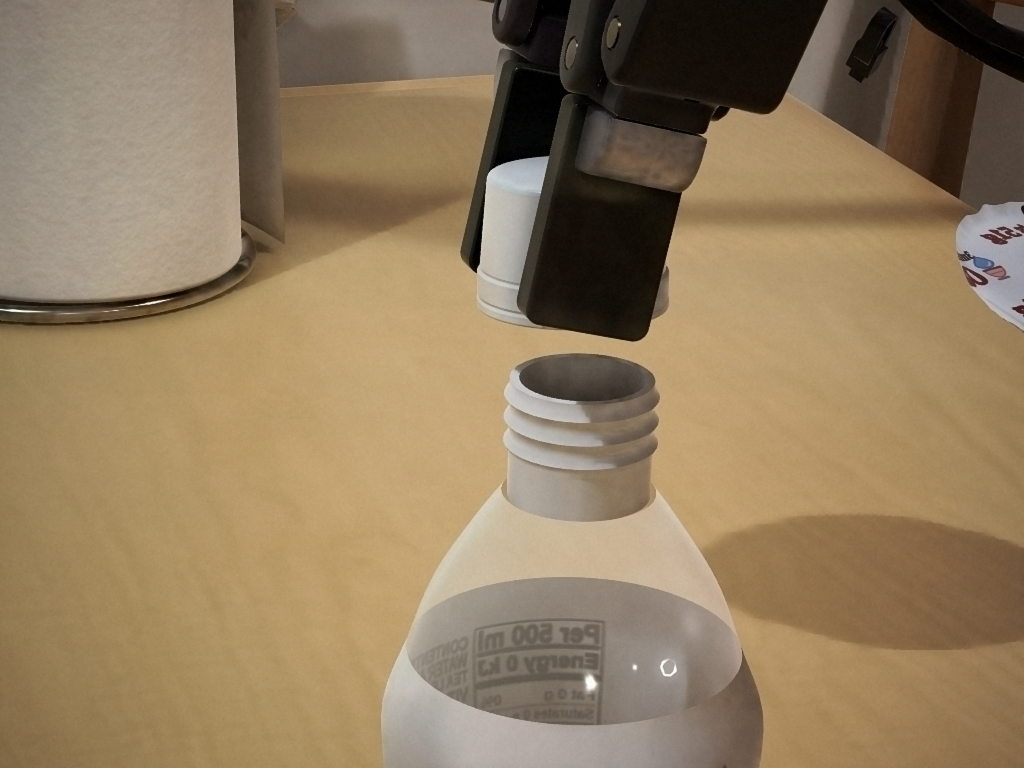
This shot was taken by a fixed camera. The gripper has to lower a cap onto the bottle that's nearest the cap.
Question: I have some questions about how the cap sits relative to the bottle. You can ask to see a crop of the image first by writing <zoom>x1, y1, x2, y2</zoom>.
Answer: <zoom>410, 170, 700, 460</zoom>
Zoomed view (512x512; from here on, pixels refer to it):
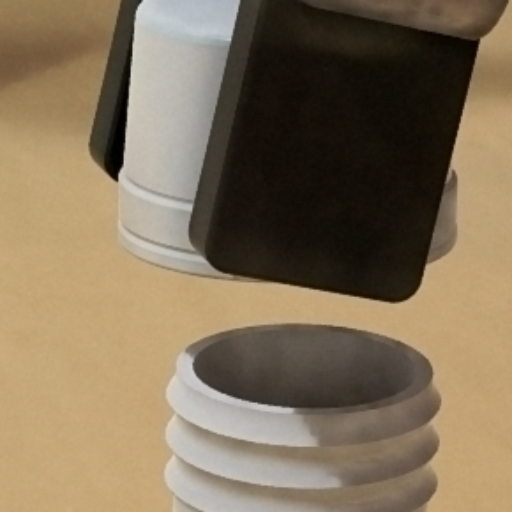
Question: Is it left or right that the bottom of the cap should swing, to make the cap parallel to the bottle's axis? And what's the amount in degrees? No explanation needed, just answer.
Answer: left, 1°
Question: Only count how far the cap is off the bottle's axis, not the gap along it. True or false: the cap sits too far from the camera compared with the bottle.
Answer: True
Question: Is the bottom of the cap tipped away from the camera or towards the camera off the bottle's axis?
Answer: towards
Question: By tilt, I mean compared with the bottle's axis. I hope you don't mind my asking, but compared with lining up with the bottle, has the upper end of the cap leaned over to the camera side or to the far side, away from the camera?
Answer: Far side
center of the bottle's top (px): [304, 367]
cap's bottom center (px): [287, 239]
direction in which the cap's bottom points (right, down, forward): [0.00, 0.96, 0.28]
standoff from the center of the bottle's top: 11.8 mm
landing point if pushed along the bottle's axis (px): [283, 354]
